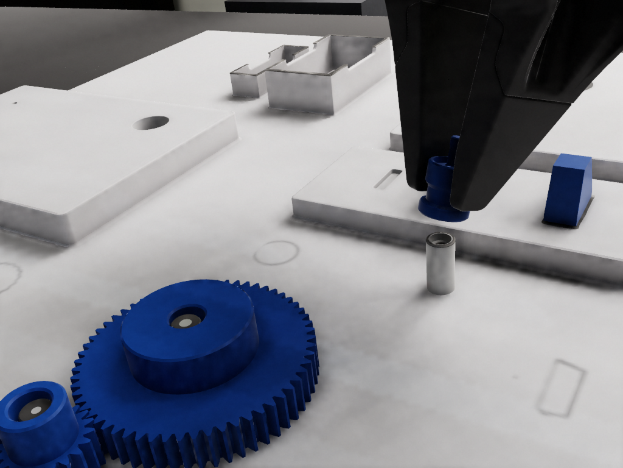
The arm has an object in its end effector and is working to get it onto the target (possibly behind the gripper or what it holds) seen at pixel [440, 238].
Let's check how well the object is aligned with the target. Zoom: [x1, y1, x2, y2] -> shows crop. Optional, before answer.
[360, 130, 520, 290]
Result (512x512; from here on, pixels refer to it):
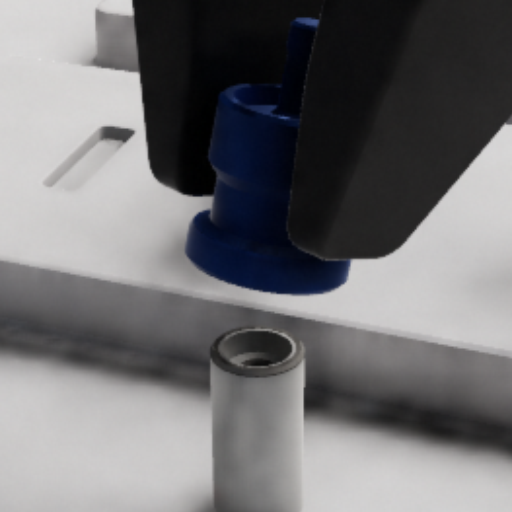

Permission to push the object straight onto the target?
No. Tilt the object's upper end 11° left and 11° toward the camera, pivoting on its bottom. Move the object 0.7 mm left and 1.5 mm toward the camera. Then slide it straight on.
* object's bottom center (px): (264, 267)
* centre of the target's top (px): (257, 347)
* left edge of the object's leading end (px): (183, 254)
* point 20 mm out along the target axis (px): (255, 146)
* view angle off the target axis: 59°
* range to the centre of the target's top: 20.3 cm
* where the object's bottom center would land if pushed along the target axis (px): (265, 339)
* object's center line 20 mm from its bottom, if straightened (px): (263, 60)
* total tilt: 15°
